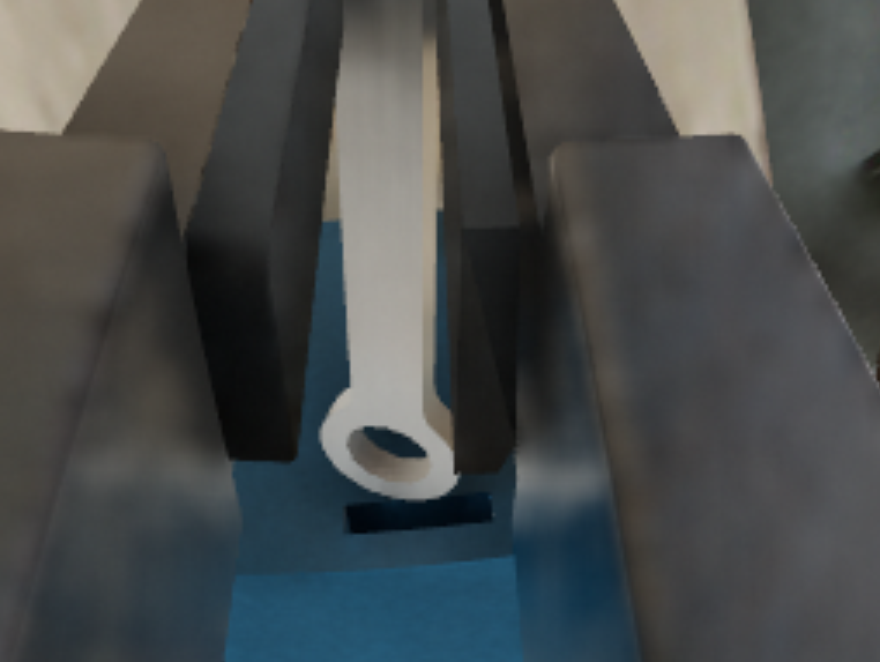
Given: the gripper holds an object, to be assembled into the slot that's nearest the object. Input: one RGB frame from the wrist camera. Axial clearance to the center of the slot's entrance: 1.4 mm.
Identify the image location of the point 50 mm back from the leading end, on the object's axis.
(383, 96)
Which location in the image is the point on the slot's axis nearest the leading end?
(415, 506)
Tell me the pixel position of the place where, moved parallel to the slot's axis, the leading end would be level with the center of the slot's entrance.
(397, 492)
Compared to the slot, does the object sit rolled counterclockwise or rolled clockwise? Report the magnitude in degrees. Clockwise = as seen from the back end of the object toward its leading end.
Clockwise, 21°
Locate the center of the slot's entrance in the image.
(417, 514)
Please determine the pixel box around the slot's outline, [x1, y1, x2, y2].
[343, 491, 493, 534]
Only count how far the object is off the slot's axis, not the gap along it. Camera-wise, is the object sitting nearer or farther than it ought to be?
farther
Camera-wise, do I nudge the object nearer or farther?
nearer
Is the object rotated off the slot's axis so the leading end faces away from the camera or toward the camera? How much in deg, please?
Away, 4°
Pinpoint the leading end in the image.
(395, 484)
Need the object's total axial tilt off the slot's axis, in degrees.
6°
